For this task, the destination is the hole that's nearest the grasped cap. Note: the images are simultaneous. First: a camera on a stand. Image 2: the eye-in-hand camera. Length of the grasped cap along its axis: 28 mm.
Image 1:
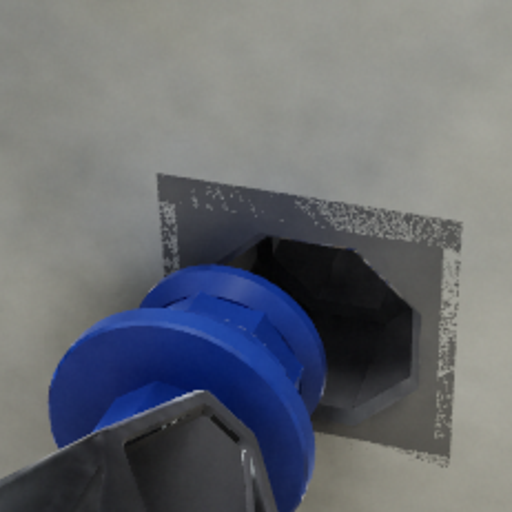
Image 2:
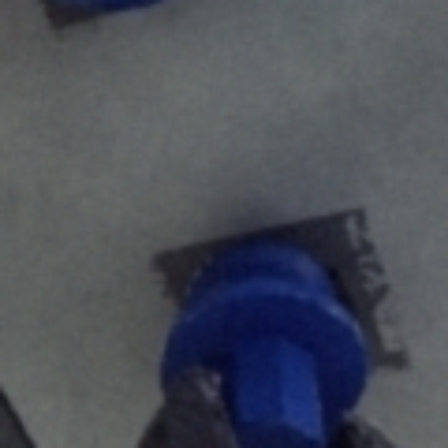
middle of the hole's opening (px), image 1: (308, 332)
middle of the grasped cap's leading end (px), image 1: (237, 340)
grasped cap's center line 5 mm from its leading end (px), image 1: (218, 371)
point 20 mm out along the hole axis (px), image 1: (239, 485)
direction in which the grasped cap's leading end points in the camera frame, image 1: [0.30, -0.47, 0.83]
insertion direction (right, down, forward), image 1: [0.28, -0.56, 0.78]
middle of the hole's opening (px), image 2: (276, 313)
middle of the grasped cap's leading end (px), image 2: (259, 292)
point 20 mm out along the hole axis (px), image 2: (268, 434)
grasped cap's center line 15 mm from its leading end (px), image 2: (264, 374)
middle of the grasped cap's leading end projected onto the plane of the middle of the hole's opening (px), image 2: (260, 279)
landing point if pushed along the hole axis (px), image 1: (246, 323)
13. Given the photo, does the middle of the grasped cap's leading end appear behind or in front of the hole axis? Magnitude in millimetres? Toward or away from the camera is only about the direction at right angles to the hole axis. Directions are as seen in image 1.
2.3 mm behind
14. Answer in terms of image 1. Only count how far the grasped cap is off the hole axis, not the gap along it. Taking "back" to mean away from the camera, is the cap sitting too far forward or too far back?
too far back
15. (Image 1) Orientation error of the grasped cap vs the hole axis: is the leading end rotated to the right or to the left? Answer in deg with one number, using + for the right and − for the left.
+4
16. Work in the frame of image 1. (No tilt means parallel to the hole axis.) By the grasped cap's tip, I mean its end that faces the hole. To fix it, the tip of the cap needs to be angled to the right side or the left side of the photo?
It needs to be angled to the left side.
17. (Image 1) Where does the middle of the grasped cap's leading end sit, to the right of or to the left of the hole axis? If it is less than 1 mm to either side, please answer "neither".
left
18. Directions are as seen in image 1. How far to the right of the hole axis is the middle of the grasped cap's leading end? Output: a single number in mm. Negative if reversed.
-5.4
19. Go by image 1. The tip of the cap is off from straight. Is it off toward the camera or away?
away
